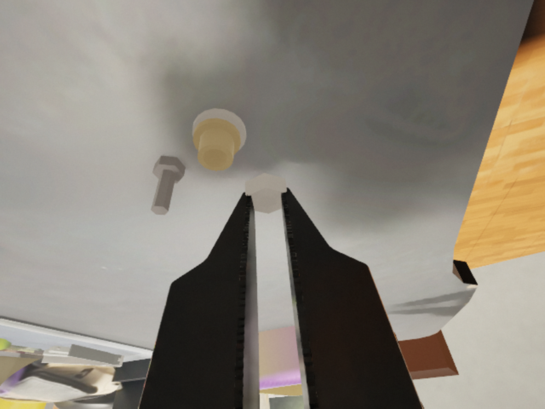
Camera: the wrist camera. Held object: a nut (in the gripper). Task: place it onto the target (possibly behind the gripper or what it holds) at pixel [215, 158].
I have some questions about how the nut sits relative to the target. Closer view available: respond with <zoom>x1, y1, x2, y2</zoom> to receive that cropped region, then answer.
<zoom>170, 70, 410, 310</zoom>
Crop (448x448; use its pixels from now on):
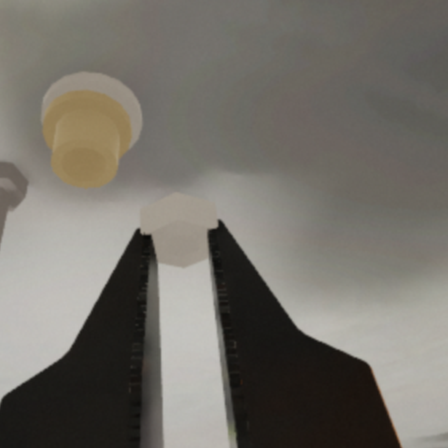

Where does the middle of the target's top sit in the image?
(84, 165)

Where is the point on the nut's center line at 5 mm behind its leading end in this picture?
(181, 245)

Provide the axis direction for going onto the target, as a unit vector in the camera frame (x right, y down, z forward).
[-0.06, -0.79, 0.61]

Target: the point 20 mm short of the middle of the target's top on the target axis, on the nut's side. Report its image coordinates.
(73, 273)

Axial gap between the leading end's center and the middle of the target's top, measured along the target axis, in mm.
6 mm

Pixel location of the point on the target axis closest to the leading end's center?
(81, 194)

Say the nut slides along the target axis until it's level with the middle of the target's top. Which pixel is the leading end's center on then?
(177, 190)

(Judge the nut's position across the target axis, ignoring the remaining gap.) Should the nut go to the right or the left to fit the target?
It should go to the left.

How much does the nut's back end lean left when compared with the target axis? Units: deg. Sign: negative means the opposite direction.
-1

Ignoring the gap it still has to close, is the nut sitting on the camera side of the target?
No

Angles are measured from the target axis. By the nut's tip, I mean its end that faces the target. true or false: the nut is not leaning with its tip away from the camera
true

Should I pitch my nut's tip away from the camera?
Yes.

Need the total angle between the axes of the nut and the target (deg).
4 degrees
